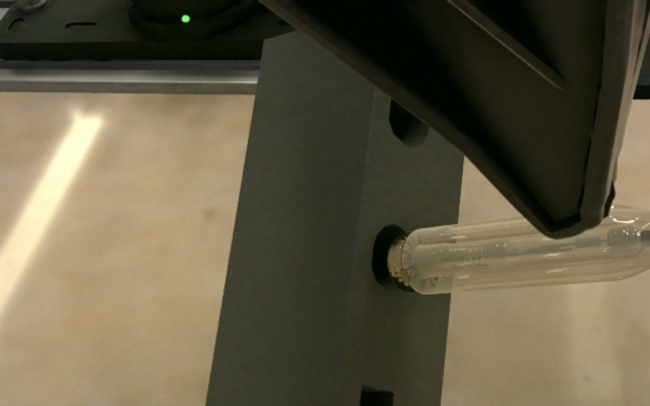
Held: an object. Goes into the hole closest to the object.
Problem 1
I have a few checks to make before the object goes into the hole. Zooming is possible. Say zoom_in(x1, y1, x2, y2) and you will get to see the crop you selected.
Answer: zoom_in(310, 96, 620, 406)
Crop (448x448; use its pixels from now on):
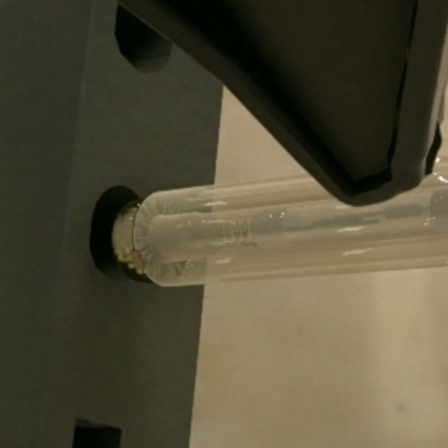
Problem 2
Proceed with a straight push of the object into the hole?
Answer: Not yet. Move the object 1 mm up in the image and 4 mm farther from the camera. Then push it straight in.
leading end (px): (132, 242)
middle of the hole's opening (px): (120, 235)
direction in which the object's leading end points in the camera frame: [-0.73, 0.12, 0.68]
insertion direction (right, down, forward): [-0.74, 0.09, 0.67]
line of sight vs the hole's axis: 52°
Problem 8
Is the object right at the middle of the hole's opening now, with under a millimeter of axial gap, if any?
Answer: no
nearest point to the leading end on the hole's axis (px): (148, 233)
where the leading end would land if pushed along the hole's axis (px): (103, 243)
